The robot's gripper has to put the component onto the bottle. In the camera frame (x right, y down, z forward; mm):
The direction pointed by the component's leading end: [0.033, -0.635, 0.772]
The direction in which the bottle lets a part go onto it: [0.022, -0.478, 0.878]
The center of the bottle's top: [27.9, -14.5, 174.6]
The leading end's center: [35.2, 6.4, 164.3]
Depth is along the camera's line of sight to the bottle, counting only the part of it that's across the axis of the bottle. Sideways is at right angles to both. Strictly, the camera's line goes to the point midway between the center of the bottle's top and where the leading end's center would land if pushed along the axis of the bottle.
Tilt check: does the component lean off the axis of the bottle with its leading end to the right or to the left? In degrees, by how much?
right, 4 deg
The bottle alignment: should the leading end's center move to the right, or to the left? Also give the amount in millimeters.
left, 2.6 mm
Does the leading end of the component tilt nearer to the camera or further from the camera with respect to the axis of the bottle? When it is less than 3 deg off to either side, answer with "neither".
nearer
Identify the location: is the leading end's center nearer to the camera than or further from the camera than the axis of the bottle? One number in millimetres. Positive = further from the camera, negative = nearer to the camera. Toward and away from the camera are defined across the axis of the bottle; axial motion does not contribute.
15.2
